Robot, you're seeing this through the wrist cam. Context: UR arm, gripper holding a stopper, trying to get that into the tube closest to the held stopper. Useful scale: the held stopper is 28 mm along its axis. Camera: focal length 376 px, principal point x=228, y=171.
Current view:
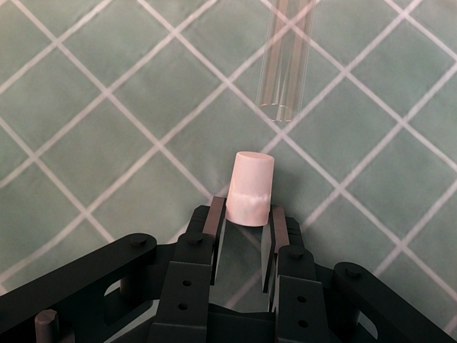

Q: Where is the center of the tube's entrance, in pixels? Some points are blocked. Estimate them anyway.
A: x=276, y=114
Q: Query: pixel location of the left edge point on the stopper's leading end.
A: x=236, y=152
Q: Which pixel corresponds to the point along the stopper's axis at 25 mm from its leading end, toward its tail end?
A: x=247, y=211
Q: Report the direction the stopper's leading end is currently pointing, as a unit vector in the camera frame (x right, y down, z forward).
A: [0.13, -0.97, -0.21]
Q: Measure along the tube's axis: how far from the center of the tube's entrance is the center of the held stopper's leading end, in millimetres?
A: 19.9 mm
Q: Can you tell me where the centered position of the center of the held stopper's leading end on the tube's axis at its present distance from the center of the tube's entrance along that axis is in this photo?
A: x=270, y=158
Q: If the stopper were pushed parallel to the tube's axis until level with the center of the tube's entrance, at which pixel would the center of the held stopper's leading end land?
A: x=262, y=110
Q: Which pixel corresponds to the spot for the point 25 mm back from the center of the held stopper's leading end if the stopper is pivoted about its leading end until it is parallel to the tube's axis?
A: x=246, y=214
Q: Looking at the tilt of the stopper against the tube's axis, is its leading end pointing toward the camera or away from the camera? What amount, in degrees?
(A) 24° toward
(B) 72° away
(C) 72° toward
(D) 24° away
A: A
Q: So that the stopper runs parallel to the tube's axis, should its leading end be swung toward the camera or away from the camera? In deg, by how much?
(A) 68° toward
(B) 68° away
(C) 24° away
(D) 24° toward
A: C
